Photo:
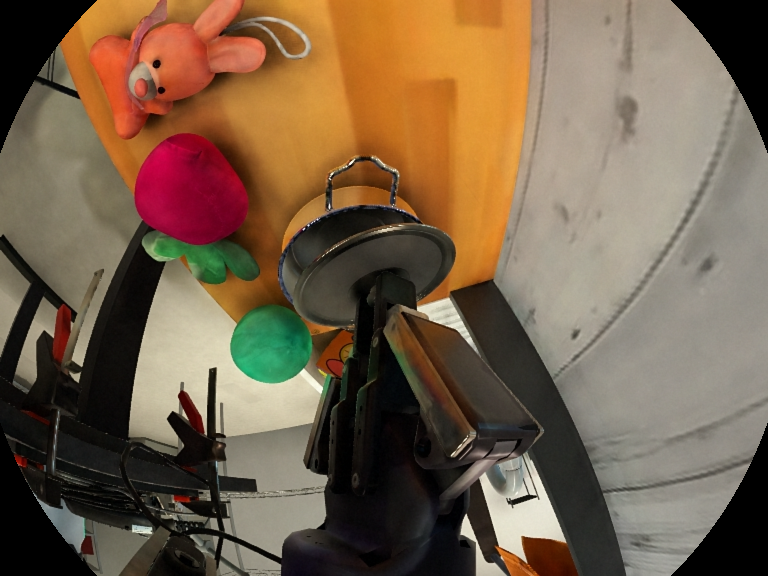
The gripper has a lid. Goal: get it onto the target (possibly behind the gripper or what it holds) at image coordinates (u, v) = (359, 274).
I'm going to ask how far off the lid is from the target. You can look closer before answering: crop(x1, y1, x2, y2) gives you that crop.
crop(260, 100, 570, 410)
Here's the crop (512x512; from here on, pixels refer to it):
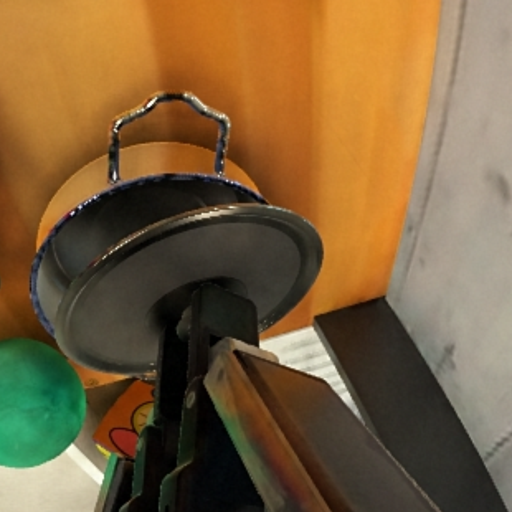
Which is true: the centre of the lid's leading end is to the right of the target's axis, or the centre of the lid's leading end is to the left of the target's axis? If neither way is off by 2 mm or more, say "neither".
right
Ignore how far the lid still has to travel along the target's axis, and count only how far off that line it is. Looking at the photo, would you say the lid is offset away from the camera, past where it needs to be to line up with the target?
No
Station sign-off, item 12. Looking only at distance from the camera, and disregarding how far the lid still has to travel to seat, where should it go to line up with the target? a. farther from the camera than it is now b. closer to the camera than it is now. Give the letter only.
a
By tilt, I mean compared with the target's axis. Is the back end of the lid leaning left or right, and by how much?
Right, 4.0°
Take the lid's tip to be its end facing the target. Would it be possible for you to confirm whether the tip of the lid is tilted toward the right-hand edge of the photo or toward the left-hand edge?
It is tilted toward the left-hand edge.
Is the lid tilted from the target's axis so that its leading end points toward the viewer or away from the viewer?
toward
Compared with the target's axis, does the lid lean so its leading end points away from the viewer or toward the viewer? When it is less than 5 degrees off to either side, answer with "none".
toward
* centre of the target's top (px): [165, 287]
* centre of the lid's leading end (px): [193, 301]
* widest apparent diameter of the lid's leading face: 281 px
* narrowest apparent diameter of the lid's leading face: 144 px
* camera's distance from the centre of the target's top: 17.2 cm
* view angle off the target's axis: 47.9 degrees
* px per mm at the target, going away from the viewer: 1.8
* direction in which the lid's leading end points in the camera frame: [-0.33, -0.82, 0.46]
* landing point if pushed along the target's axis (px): [186, 278]
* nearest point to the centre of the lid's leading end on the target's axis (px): [171, 311]
